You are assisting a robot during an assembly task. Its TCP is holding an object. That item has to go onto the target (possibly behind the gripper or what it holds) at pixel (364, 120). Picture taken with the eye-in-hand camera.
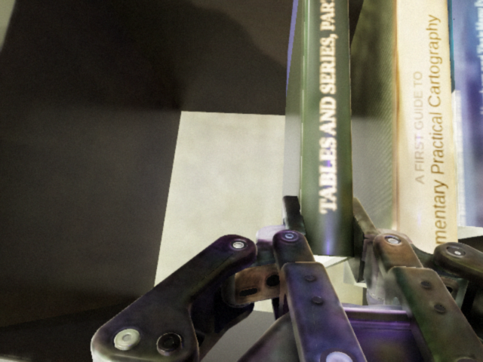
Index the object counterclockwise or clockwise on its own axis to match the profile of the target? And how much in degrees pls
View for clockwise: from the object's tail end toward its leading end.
Clockwise, 4°
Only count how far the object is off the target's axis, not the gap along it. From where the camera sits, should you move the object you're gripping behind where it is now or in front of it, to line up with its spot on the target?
Behind
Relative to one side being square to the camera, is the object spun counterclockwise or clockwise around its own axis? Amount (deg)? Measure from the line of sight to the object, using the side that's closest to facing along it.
Counterclockwise, 30°
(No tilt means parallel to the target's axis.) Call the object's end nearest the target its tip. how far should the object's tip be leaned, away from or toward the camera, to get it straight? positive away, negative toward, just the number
-4°
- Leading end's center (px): [321, 107]
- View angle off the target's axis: 80°
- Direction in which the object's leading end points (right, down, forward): [1.00, 0.05, -0.07]
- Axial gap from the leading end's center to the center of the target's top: 34.4 mm
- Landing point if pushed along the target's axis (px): [370, 108]
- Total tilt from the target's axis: 4°
